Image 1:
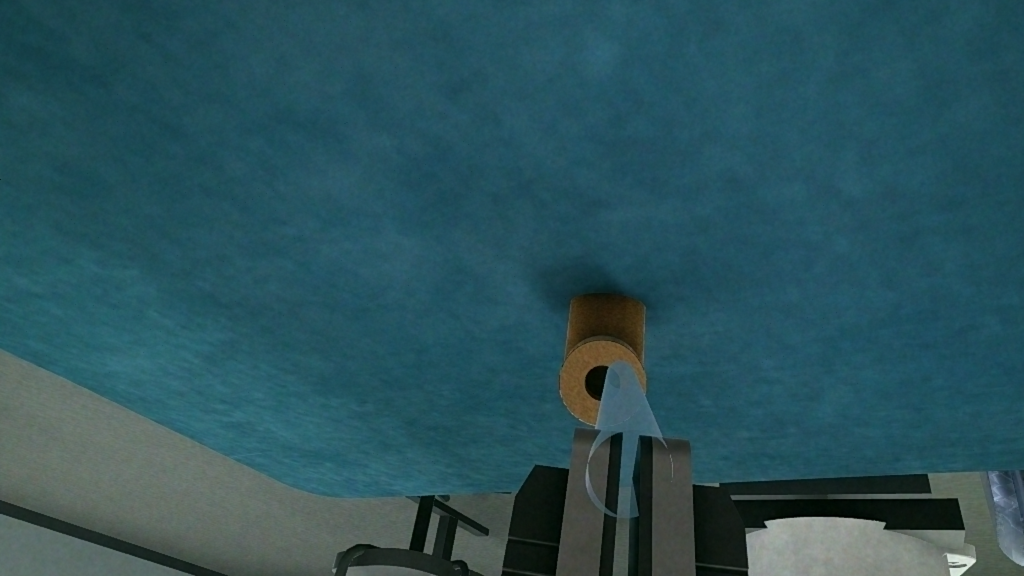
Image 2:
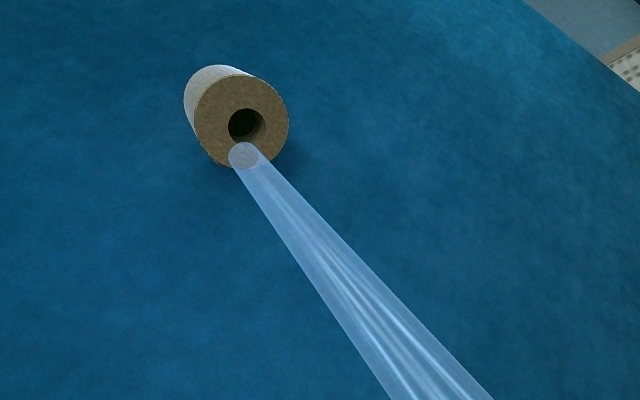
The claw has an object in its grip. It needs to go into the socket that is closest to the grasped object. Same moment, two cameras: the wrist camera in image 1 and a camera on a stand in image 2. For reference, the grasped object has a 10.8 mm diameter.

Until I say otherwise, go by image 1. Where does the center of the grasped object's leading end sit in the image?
(620, 374)

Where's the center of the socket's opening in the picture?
(602, 383)

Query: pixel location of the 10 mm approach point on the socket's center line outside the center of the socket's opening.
(602, 386)

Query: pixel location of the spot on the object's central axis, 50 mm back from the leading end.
(621, 385)

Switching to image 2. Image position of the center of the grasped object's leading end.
(244, 156)

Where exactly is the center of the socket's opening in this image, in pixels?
(248, 128)

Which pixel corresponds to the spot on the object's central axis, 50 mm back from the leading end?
(326, 259)

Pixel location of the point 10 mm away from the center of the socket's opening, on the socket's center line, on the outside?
(257, 137)

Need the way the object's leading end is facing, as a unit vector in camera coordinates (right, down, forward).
[-0.58, -0.57, 0.58]

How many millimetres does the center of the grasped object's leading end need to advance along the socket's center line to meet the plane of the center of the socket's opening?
9.0 mm

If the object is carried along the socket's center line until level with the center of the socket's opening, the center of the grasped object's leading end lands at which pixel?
(236, 147)

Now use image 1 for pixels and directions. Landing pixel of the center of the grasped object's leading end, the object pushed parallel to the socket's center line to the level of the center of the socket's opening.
(620, 372)

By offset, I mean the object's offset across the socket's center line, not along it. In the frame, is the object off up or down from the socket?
up

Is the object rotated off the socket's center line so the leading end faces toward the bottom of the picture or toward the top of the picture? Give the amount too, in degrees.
Down, 3°

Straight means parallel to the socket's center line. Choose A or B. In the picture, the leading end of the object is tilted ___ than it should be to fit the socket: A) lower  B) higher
A

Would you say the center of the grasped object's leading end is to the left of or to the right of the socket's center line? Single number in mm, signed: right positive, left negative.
7.2

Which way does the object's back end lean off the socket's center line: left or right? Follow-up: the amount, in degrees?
Left, 1°

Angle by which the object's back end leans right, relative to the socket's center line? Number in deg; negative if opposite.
-1
